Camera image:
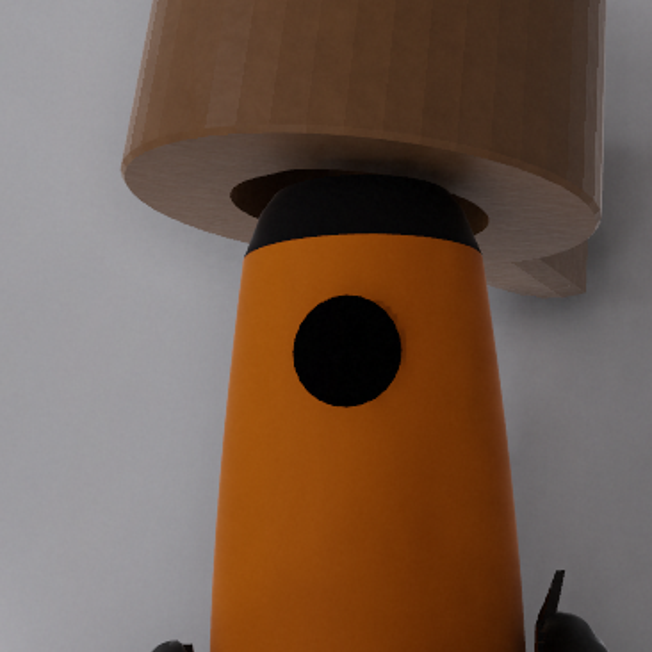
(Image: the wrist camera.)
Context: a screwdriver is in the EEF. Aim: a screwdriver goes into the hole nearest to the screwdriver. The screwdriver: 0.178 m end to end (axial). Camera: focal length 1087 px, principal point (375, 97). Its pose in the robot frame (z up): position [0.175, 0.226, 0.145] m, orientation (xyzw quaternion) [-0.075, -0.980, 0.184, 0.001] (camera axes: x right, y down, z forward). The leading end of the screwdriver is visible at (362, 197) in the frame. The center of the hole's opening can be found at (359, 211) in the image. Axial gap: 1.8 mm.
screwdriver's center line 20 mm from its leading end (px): (365, 414)
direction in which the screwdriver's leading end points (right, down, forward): [-0.02, -0.93, 0.36]
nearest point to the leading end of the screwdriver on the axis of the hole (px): (357, 227)
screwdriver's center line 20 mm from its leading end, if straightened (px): (339, 413)

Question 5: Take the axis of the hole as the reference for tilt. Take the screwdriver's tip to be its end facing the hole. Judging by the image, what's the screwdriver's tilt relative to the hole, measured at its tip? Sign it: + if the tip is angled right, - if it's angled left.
-7°

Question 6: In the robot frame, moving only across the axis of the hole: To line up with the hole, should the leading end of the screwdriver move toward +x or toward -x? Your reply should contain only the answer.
+x

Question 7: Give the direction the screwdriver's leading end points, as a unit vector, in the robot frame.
[-0.13, -0.99, 0.00]

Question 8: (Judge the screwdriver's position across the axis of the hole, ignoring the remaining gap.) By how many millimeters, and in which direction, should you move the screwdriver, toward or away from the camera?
12.1 mm away from the camera

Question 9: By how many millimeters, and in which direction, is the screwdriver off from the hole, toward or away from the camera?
12.1 mm toward the camera

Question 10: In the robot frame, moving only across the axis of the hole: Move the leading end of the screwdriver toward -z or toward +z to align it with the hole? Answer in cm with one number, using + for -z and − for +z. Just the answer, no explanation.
1.21

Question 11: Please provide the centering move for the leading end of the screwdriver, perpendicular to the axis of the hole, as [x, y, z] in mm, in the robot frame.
[0.9, -0.2, -12.1]
